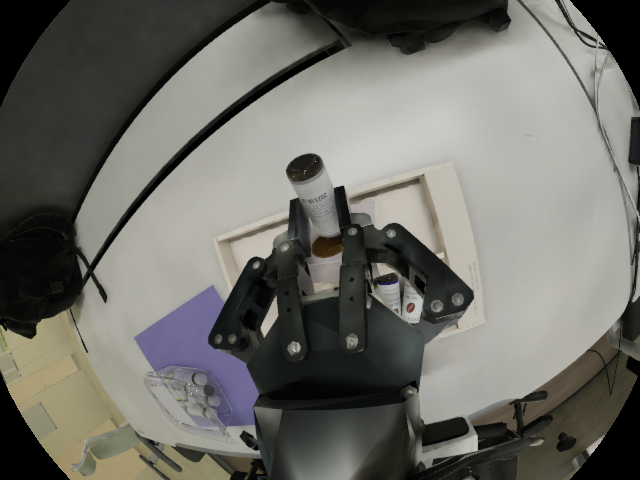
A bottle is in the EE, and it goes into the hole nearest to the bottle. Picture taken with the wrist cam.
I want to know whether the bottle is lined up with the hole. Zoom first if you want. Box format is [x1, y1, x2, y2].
[230, 130, 400, 300]
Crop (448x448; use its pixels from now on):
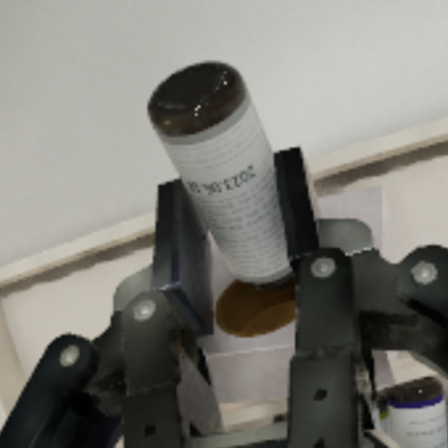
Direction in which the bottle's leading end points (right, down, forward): [0.32, 0.57, 0.75]
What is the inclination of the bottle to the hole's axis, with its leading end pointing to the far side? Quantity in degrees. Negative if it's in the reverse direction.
13
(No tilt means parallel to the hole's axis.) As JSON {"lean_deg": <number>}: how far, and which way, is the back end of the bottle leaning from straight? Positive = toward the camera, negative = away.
{"lean_deg": 13}
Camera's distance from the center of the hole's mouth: 19.0 cm
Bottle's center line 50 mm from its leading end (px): [218, 146]
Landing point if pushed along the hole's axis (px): [281, 283]
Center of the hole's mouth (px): [263, 298]
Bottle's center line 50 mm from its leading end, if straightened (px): [210, 126]
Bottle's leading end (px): [275, 269]
